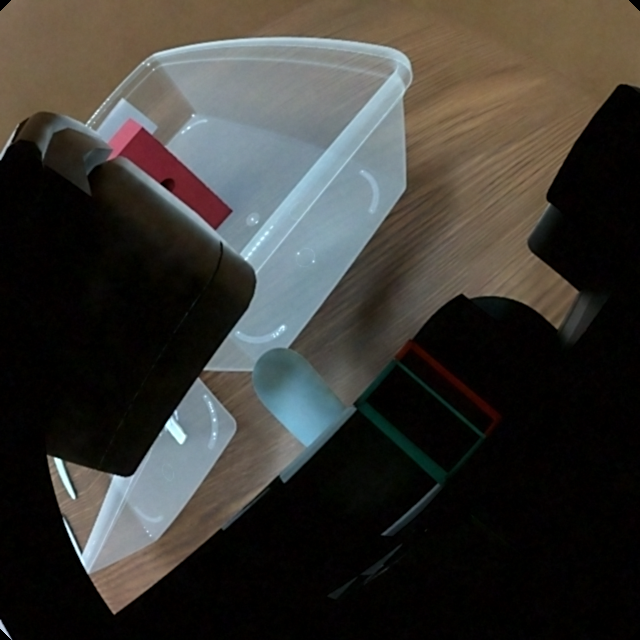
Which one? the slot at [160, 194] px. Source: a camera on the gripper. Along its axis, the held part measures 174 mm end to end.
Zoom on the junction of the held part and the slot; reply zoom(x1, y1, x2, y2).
zoom(30, 100, 410, 480)
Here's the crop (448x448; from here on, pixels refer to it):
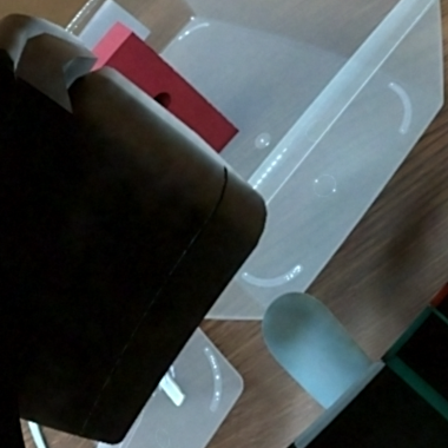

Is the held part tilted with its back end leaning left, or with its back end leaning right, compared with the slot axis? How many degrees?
Right, 1°

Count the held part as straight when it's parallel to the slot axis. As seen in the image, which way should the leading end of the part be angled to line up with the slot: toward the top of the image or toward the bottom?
bottom

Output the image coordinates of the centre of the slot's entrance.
(153, 111)

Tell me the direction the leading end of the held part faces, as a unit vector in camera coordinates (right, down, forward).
[-0.68, -0.68, 0.27]

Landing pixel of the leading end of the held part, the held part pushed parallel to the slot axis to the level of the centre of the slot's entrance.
(128, 117)
